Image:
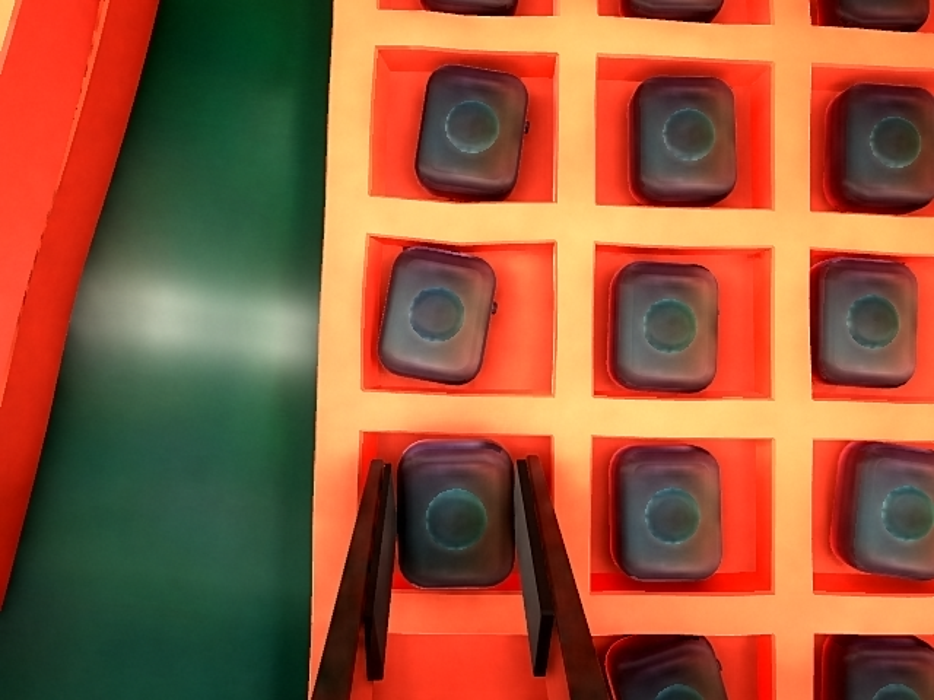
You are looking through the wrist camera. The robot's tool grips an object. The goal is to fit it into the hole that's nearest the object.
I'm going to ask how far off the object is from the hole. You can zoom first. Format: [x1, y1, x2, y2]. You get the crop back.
[250, 300, 640, 690]
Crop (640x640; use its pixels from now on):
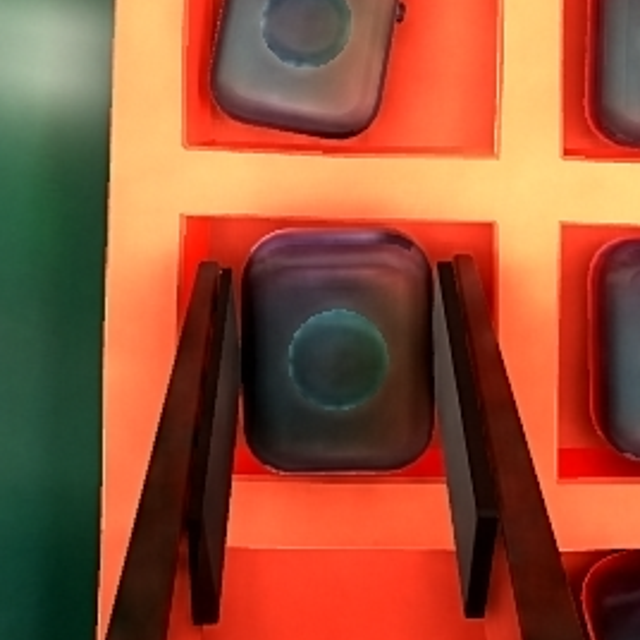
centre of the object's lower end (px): (338,340)
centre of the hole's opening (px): (339,348)
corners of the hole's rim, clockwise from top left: (184,214), (499,222), (494,482), (174,477)
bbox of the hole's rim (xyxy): [174, 214, 499, 482]
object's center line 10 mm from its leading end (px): (338,356)
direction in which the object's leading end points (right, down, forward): [-0.02, -0.02, 1.00]
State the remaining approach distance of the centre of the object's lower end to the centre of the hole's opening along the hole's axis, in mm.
Unclear when looking along the axis: probably 0 to 19 mm. A side view would settle it.
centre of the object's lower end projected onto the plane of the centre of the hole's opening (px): (338,337)
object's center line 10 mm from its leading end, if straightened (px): (338,352)
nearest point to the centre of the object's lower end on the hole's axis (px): (339,351)
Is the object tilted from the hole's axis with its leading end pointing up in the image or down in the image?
up
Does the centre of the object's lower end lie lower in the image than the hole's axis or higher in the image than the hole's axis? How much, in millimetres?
higher, 2.4 mm
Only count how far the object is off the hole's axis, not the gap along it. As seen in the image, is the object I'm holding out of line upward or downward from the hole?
upward
